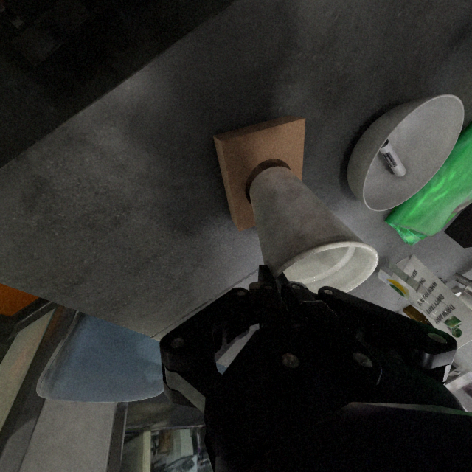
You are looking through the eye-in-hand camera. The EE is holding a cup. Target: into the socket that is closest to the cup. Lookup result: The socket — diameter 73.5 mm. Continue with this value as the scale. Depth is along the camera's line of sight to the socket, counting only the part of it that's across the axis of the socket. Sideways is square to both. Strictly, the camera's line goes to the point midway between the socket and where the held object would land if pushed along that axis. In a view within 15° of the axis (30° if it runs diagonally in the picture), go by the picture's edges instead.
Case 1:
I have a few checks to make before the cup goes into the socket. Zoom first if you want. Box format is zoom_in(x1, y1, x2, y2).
zoom_in(170, 100, 440, 370)
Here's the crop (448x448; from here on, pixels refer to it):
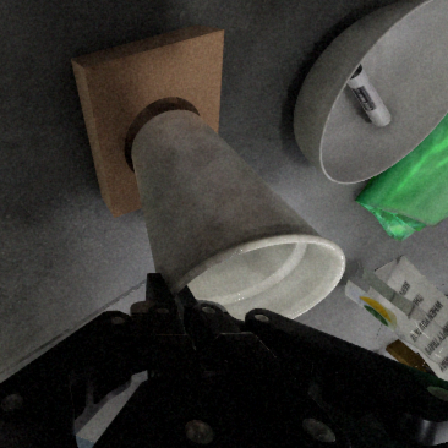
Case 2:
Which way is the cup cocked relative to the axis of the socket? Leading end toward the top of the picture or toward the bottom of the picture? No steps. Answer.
up
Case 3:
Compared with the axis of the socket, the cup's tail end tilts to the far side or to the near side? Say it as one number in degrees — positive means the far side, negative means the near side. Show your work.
Leading end at x=169, y=146
50 mm back along its center line: x=188, y=183
If it were straight, that would be at x=202, y=173
The difference has a component of 2.9 px to the near side
At about 1.01 px/mm, that's 2.9 / 1.01 = 2.9 mm
Its tail end leans asin(2.9 / 50) = 3° that way, so its leading end points to the far side
Final answer: -3
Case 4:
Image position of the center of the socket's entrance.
x=164, y=141
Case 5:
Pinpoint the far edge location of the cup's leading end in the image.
x=192, y=165
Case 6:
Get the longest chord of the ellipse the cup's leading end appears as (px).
81
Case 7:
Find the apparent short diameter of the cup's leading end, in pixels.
63
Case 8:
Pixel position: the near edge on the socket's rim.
x=134, y=118
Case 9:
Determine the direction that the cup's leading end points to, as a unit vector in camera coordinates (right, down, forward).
[-0.14, -0.70, 0.70]
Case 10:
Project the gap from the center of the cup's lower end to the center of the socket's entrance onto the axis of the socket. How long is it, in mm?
10.7 mm
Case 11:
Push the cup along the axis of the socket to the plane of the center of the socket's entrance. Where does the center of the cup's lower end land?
x=163, y=141
